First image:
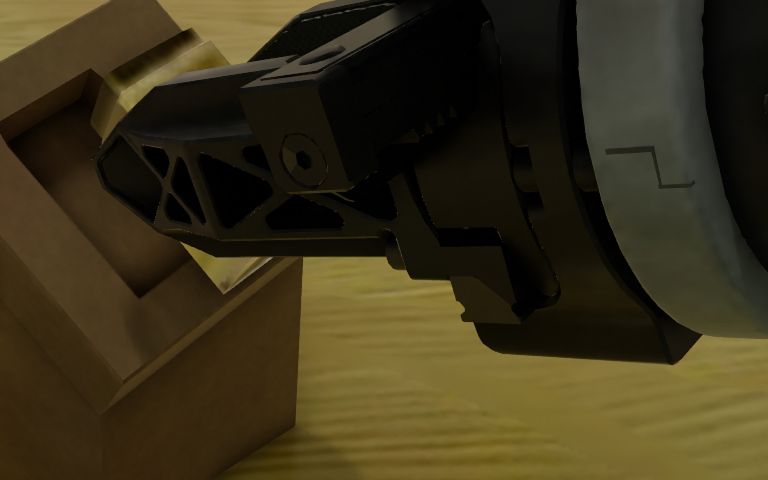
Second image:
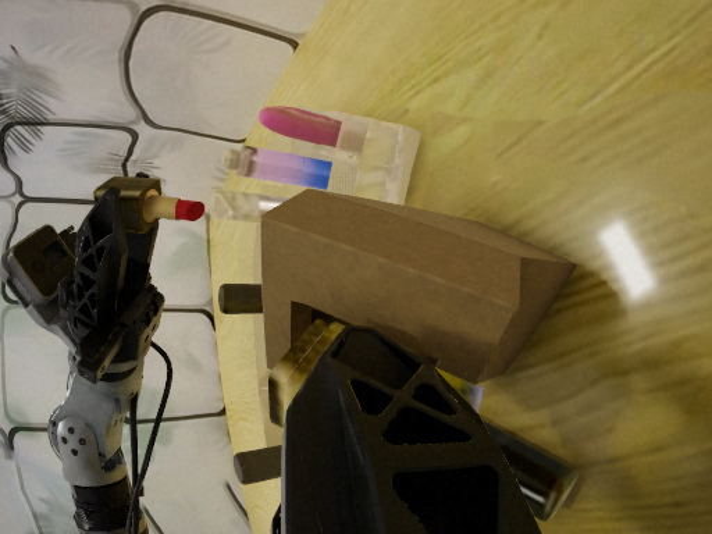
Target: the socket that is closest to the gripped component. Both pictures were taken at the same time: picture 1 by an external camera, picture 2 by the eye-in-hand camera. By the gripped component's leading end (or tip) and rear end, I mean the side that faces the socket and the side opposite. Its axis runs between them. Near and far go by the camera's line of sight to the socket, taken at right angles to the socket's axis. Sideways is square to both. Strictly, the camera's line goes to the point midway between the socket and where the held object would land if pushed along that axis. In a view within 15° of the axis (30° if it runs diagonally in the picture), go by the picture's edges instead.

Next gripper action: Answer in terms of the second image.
Move the gripped component 9.9 mm to the left and 10.0 mm away from the viewer. Then push it straight in.
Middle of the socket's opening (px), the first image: (115, 179)
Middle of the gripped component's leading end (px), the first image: (197, 183)
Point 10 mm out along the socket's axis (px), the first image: (125, 157)
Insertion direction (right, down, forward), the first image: [-0.39, 0.36, 0.85]
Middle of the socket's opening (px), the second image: (356, 359)
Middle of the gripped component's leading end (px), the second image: (390, 379)
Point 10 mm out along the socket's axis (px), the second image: (340, 384)
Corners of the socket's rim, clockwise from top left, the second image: (291, 297), (442, 359), (417, 413), (290, 357)
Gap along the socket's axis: 8.8 mm
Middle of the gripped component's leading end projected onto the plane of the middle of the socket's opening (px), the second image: (402, 355)
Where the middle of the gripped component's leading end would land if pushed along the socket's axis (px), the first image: (186, 201)
